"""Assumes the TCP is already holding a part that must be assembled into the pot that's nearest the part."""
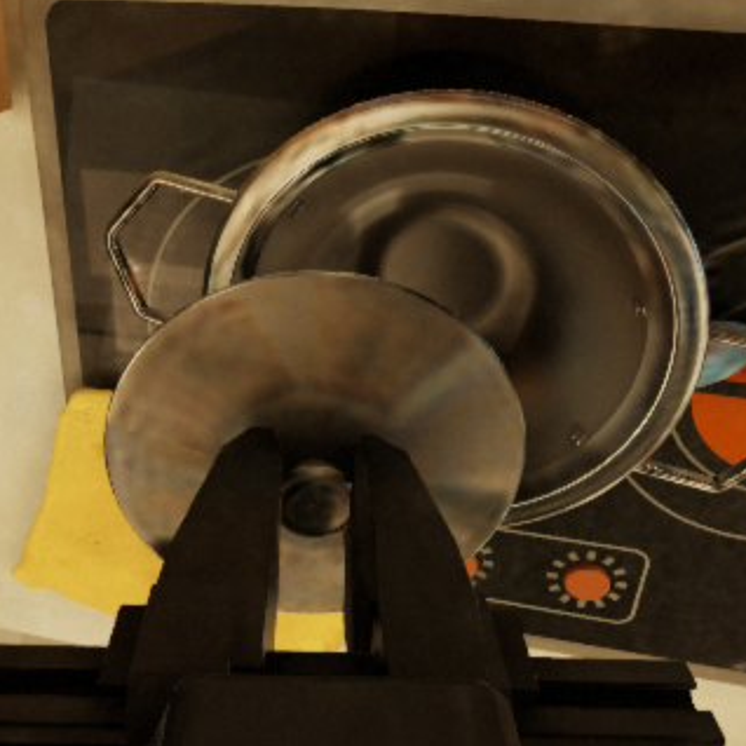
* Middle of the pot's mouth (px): (437, 338)
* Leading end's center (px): (315, 459)
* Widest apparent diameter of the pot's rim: 436 px
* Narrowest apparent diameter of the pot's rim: 371 px
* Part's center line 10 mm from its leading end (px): (315, 497)
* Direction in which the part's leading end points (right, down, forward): [0.00, -0.36, 0.93]
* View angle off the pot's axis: 31°
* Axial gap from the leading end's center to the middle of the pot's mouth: 18.3 mm
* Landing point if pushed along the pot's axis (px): (329, 403)

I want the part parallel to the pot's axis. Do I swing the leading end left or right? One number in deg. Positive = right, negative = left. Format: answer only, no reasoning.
10

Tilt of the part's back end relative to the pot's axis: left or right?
Right

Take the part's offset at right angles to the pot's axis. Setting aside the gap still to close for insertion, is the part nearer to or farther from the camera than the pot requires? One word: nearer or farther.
farther

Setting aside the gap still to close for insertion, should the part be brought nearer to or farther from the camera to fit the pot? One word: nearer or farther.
nearer

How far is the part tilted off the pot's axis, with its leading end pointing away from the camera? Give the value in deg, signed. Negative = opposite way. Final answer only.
1
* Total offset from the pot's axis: 29.6 mm
